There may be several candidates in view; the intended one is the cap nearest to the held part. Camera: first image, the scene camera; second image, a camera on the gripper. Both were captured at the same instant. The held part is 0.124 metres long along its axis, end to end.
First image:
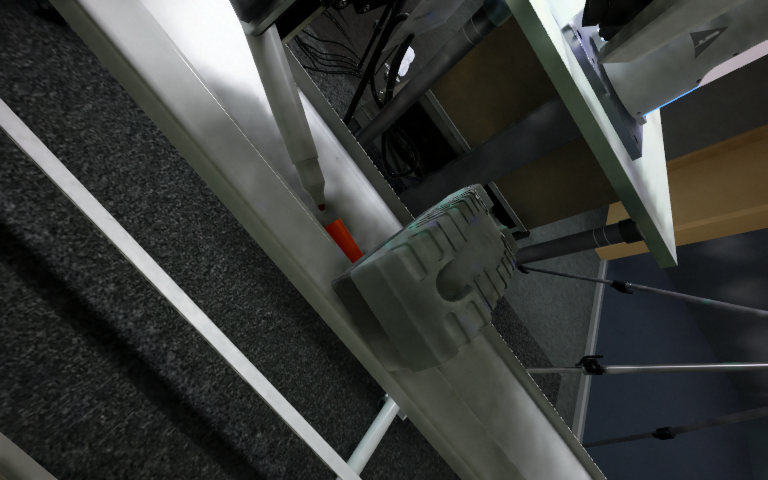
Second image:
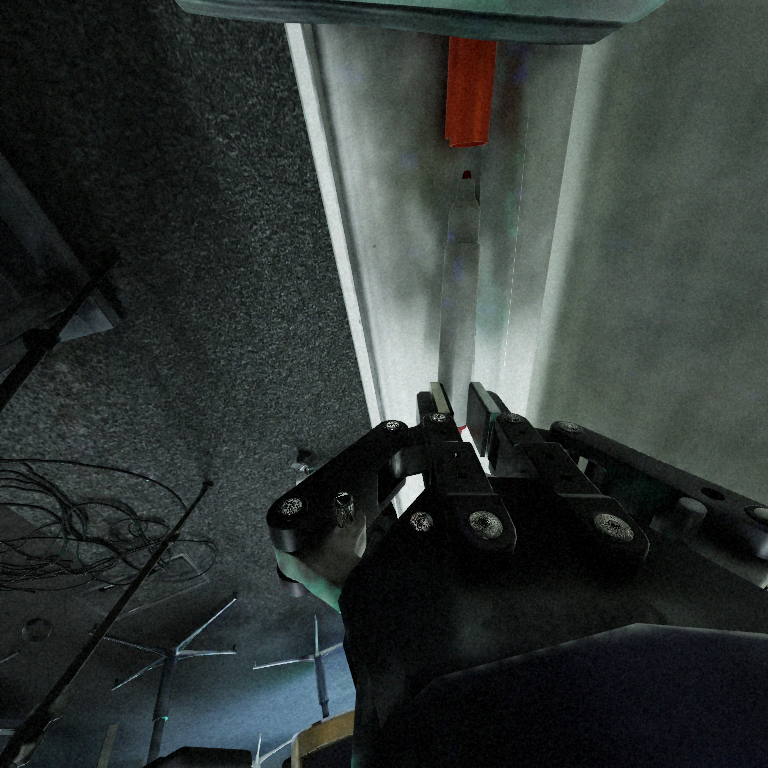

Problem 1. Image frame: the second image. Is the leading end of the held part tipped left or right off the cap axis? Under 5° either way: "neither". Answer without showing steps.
neither
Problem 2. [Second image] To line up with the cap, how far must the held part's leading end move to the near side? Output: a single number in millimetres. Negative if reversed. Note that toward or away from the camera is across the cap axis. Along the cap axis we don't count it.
-2.0
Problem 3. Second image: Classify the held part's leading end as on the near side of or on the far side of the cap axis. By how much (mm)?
Near side, 2.0 mm
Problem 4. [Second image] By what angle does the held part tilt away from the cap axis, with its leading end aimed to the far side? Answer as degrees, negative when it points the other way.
16
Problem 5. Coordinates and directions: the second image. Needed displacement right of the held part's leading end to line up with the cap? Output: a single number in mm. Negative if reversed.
-0.3
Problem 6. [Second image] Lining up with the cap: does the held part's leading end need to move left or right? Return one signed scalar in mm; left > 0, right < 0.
0.3
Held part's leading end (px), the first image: (322, 210)
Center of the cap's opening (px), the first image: (328, 225)
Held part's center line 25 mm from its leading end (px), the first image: (308, 170)
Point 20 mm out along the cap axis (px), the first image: (310, 197)
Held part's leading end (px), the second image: (467, 170)
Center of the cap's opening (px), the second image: (468, 144)
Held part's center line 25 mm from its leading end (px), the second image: (463, 233)
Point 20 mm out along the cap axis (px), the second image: (464, 199)
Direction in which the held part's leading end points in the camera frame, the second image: [0.00, -0.96, -0.27]
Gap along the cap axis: 9.3 mm
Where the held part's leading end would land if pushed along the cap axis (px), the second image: (469, 143)
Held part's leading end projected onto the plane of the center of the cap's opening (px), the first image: (331, 223)
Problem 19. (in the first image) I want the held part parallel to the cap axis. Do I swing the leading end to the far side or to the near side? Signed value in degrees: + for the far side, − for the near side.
-8
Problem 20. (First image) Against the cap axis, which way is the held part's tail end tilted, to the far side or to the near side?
Near side
